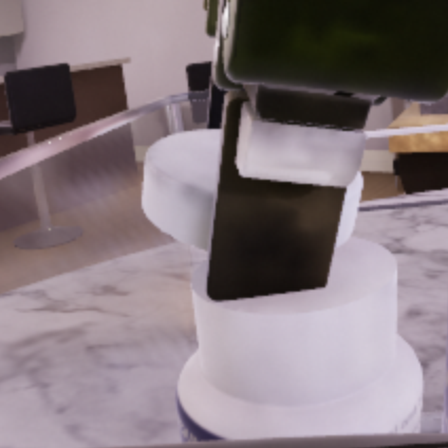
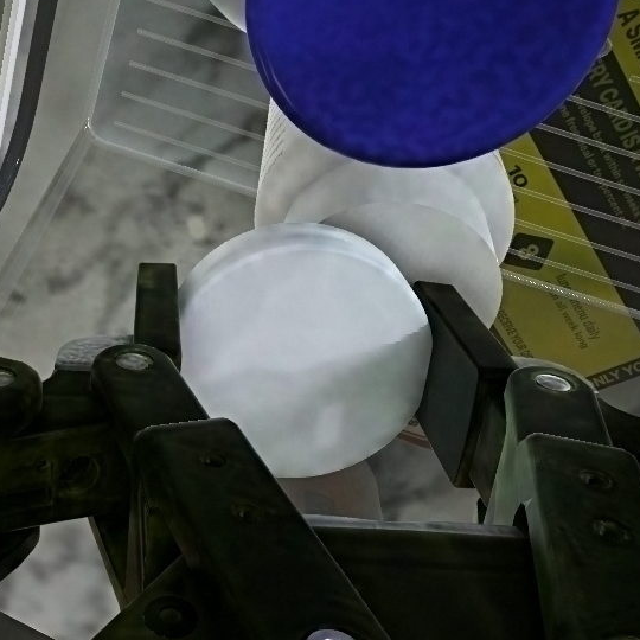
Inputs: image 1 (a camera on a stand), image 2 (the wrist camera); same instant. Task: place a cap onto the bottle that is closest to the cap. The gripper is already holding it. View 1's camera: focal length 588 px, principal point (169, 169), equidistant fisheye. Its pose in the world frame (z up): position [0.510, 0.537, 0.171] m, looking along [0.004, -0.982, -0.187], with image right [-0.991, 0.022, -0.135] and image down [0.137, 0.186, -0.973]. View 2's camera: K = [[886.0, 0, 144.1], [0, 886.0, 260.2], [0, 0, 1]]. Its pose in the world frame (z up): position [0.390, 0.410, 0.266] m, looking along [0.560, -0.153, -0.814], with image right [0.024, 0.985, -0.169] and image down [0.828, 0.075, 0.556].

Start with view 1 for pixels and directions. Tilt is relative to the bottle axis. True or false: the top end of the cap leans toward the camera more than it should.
True
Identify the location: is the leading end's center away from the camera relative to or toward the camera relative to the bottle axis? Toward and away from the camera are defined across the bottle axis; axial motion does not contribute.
Away
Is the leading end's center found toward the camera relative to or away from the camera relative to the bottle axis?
Away
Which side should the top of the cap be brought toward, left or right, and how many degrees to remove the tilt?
Left, 12.8°
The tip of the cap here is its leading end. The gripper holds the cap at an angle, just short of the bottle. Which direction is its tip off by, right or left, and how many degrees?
Left, 12.8 degrees
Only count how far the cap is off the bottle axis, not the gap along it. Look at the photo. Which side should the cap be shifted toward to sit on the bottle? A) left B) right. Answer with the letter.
B
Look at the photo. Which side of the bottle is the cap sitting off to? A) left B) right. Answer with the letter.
A
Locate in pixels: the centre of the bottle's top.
(293, 267)
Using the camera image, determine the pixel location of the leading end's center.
(248, 208)
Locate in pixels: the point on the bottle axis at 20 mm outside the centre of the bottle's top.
(284, 168)
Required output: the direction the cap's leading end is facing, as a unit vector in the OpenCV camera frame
[-0.07, 0.94, 0.35]
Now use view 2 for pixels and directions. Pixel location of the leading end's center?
(290, 339)
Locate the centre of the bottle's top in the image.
(386, 295)
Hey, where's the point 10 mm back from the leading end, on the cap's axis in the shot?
(298, 365)
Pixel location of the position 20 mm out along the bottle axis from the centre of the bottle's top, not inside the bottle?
(392, 365)
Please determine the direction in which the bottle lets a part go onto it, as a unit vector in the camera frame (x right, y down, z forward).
[0.17, -0.56, 0.81]
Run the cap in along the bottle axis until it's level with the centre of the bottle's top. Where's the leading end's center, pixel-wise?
(291, 311)
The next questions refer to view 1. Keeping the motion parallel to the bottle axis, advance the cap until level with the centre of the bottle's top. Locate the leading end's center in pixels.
(252, 245)
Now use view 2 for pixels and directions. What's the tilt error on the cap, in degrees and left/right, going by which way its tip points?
10.8° left
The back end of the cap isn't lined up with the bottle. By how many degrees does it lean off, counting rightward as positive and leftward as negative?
+10.8°
